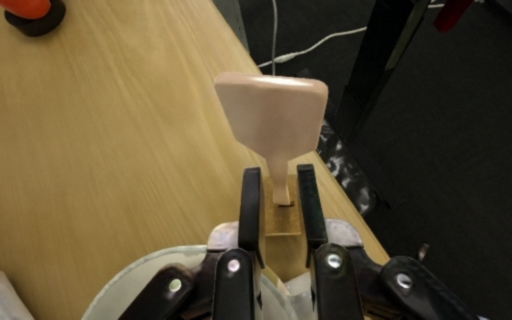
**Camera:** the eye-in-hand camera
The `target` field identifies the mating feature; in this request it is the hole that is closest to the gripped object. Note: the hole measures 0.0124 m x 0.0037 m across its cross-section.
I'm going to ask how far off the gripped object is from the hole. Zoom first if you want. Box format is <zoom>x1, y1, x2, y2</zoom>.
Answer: <zoom>220, 140, 320, 240</zoom>
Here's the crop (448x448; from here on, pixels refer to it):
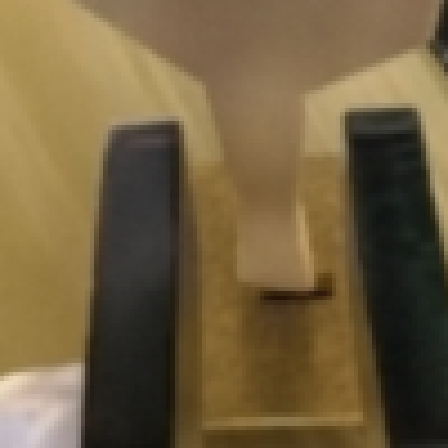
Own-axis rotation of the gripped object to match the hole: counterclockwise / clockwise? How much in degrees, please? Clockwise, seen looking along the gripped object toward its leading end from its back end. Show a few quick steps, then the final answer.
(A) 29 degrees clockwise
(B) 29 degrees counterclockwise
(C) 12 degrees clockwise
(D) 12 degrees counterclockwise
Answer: Across its leading end, its midline runs from (243, 274) to (310, 285)
Matched to the hole, that would run from (242, 281) to (310, 278)
So it's rolled about 12° clockwise
Final answer: D
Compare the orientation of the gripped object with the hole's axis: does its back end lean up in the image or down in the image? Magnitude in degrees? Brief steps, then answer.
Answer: Leading end at (276, 279)
50 mm back along its center line: (270, 216)
If it were straight, that would be at (261, 213)
The difference has a component of 2.7 px down in the image
At about 8.24 px/mm, that's 2.7 / 8.24 = 0.3 mm
Its back end leans asin(0.3 / 50) = 0° that way
Final answer: 0 degrees
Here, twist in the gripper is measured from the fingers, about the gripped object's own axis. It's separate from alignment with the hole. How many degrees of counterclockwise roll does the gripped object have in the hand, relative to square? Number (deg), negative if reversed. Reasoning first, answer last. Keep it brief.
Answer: Across its leading end, its midline runs from (243, 274) to (310, 285)
Square in the fingers, that would run from (242, 281) to (310, 278)
So it's rolled about 12° clockwise
Final answer: -12
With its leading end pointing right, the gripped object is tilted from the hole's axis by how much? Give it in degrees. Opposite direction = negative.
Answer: -1
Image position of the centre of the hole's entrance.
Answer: (295, 287)
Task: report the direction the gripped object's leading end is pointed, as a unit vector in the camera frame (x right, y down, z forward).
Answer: [0.11, 0.30, 0.95]
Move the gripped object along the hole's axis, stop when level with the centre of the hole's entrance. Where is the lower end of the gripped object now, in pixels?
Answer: (277, 282)
